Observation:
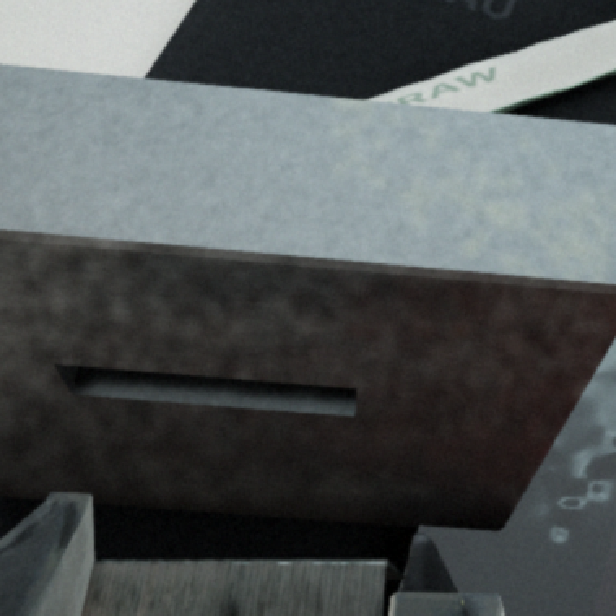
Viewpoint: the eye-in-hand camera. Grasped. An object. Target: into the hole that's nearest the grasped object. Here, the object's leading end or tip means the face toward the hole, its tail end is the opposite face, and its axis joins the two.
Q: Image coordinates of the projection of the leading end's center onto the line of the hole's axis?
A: [172, 598]
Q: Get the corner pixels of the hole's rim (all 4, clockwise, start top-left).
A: [53, 364], [356, 388], [354, 417], [71, 394]
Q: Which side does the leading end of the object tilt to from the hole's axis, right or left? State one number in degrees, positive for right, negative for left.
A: 1
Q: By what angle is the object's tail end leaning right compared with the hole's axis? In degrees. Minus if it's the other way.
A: -1
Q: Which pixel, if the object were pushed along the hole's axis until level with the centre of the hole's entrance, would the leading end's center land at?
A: [275, 333]
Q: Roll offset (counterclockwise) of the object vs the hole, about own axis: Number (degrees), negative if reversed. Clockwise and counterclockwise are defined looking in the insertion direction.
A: 19
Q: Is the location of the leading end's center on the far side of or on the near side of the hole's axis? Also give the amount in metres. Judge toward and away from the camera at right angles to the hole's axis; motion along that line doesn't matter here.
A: 0.021 m to the near side
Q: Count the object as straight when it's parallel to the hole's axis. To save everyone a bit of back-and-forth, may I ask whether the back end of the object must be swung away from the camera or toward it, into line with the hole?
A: Away
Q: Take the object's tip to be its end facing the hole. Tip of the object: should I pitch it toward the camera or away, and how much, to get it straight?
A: Toward, 2°
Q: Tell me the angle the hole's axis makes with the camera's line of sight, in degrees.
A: 72
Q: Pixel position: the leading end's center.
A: [239, 566]
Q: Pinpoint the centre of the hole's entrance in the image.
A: [210, 391]
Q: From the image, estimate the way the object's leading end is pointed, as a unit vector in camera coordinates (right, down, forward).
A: [0.05, -0.81, 0.59]
